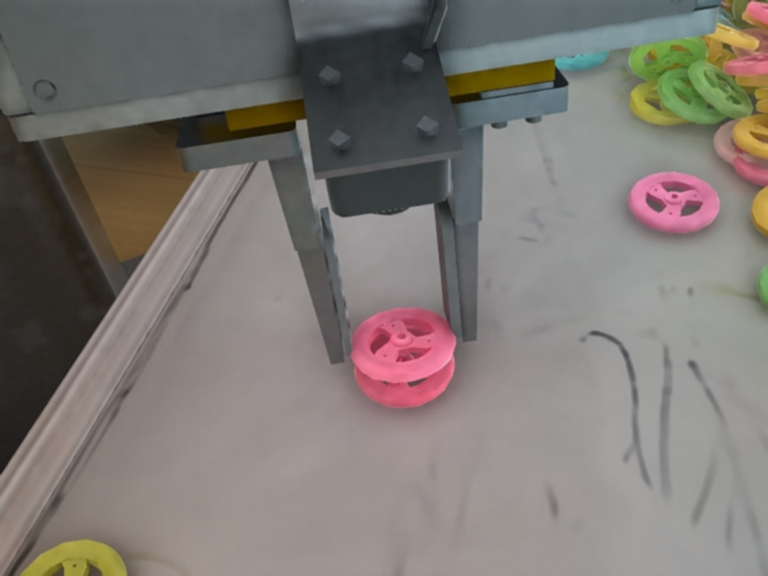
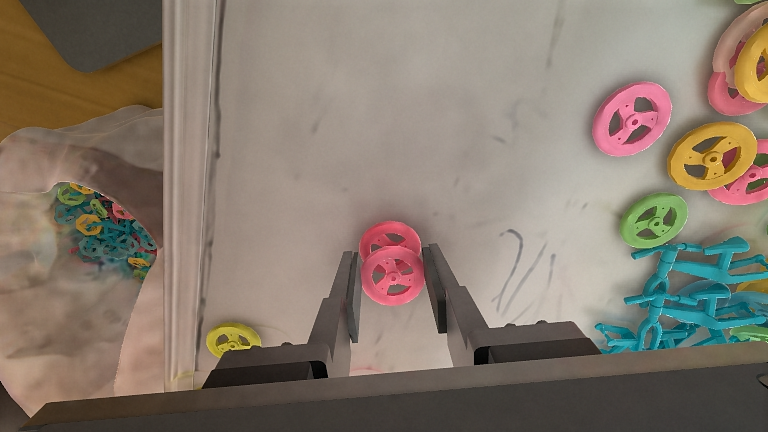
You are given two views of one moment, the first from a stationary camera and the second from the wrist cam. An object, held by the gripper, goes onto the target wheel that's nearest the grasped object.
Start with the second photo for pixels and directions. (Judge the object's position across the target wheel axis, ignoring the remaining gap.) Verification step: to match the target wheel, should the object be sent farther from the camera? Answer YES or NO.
NO
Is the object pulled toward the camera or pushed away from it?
pushed
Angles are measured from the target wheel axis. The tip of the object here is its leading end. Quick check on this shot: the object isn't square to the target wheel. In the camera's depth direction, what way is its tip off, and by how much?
Away from the camera, 9.4°
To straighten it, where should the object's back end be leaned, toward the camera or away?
It should be leaned away from the camera.
